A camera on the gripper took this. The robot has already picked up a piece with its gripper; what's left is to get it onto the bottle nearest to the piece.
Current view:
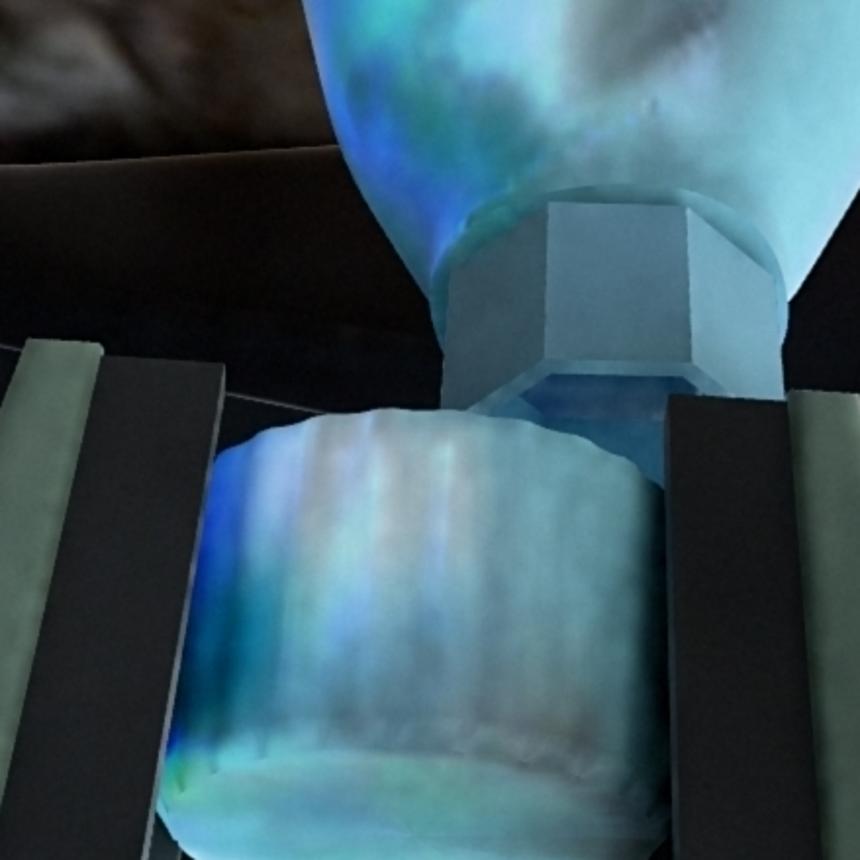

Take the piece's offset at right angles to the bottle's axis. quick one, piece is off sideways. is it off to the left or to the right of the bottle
to the left

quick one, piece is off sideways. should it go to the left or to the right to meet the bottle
to the right

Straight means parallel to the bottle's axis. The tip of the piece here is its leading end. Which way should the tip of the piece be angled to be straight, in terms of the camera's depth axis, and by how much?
Away from the camera, 14.8°

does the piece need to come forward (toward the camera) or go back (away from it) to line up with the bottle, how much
back, 13 mm

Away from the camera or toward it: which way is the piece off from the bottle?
toward

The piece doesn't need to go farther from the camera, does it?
Yes, it does.
